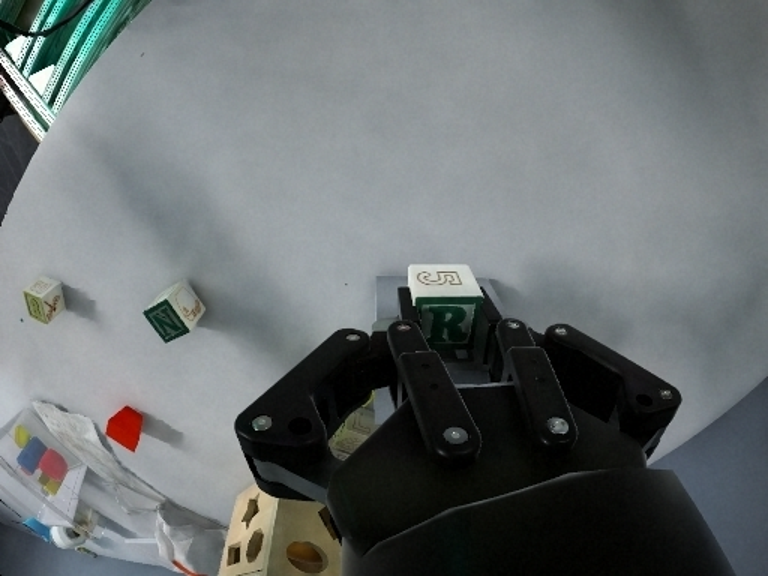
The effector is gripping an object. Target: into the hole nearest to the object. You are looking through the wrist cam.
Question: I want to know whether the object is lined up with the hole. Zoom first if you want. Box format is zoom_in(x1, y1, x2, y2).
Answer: zoom_in(360, 260, 510, 410)
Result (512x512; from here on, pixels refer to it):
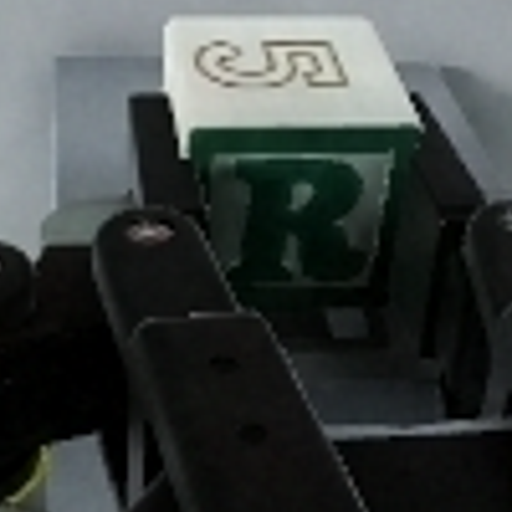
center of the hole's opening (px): (245, 270)
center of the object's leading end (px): (268, 247)
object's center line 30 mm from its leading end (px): (287, 67)
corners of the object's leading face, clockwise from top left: (157, 190), (348, 187), (390, 310), (173, 316)
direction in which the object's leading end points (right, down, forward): [0.00, 0.87, 0.50]
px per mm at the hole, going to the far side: 4.0
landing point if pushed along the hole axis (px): (265, 266)
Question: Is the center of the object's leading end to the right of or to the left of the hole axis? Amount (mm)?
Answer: right, 2.8 mm
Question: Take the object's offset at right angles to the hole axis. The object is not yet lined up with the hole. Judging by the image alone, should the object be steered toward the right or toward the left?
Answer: Toward the left
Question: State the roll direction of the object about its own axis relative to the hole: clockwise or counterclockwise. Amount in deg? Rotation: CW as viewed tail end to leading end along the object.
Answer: counterclockwise, 0.1°
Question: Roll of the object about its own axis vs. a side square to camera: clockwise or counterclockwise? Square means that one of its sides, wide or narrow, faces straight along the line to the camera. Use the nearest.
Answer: counterclockwise
